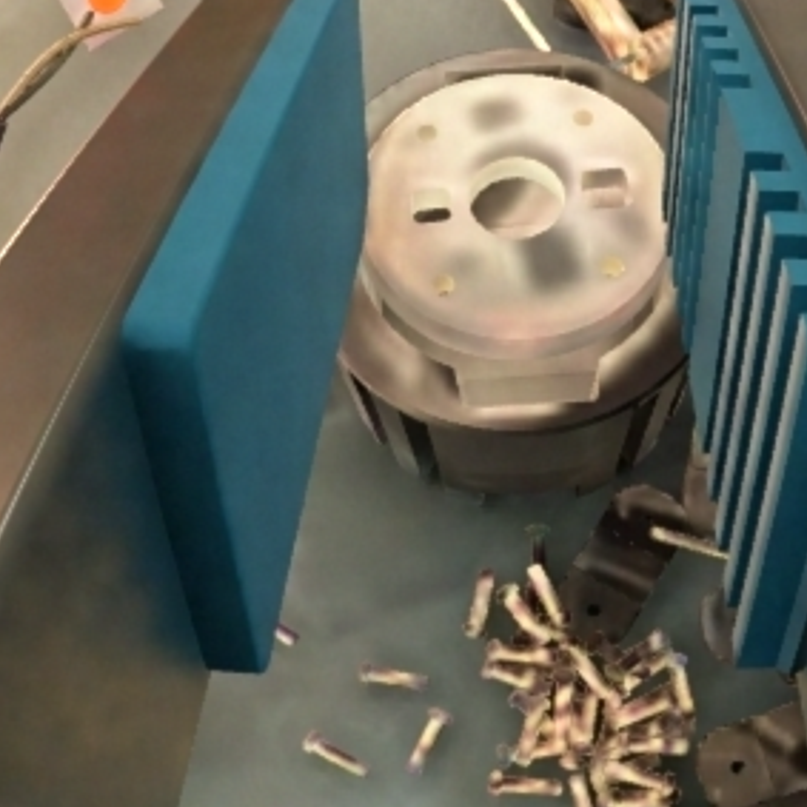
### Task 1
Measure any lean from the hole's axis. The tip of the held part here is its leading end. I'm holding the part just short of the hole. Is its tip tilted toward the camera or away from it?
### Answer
Toward the camera.
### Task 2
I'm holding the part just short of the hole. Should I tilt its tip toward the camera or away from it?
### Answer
Away from the camera.
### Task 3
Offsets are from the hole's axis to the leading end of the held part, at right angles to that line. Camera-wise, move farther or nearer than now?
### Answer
Farther
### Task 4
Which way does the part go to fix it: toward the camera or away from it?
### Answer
Away from the camera, 17.2 mm.
